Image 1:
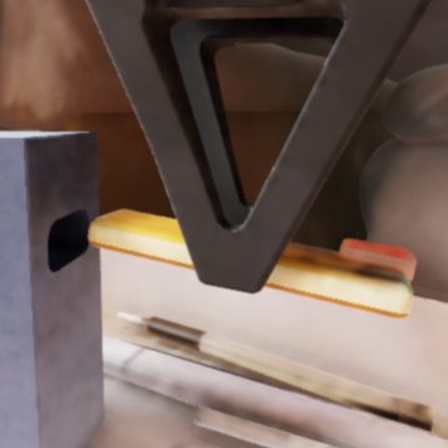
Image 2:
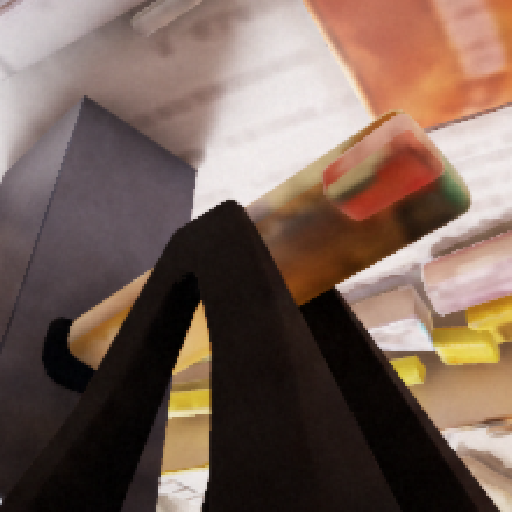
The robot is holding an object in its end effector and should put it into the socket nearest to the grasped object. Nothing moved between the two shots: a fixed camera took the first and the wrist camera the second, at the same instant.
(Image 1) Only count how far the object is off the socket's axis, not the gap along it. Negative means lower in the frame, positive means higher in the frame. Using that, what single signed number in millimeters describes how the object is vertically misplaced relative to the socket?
+4.2 mm
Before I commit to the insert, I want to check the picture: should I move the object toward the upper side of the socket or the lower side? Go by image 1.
Move it toward the lower side in the picture.
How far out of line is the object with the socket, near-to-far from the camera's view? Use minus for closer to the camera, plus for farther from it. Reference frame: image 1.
+2.4 mm
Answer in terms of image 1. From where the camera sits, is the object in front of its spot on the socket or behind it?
behind
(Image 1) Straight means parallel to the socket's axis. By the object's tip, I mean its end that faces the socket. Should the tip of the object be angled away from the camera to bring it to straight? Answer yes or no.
no
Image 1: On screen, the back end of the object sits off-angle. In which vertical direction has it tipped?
Down
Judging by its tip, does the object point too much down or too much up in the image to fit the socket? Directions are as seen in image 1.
up
